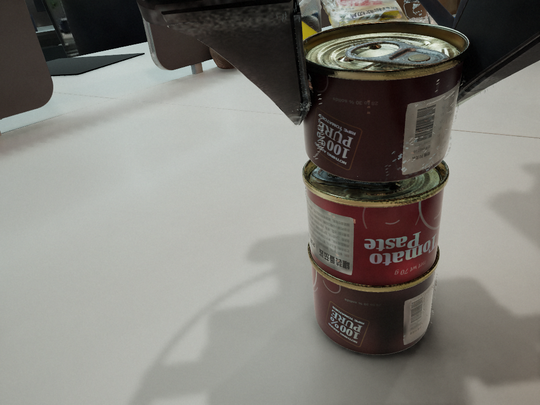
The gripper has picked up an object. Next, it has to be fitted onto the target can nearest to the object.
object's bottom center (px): (374, 148)
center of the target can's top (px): (372, 166)
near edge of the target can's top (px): (371, 200)
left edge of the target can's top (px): (302, 167)
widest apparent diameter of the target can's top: 148 px
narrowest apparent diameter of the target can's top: 59 px
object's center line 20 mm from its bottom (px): (377, 98)
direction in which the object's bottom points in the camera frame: [0.10, 0.80, 0.59]
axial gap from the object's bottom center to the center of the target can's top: 6.5 mm
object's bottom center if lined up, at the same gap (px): (372, 150)
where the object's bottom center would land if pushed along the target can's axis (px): (374, 163)
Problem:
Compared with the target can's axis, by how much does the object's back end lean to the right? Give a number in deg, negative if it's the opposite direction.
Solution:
2.2
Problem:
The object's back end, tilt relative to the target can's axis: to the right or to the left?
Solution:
right
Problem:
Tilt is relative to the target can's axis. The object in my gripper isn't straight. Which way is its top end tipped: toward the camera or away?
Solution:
Toward the camera.
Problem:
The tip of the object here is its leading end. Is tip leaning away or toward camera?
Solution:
away
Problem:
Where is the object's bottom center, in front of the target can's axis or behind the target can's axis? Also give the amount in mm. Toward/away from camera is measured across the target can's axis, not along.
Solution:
2.9 mm behind
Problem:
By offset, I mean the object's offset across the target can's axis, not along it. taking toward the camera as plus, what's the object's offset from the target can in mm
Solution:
-2.9 mm
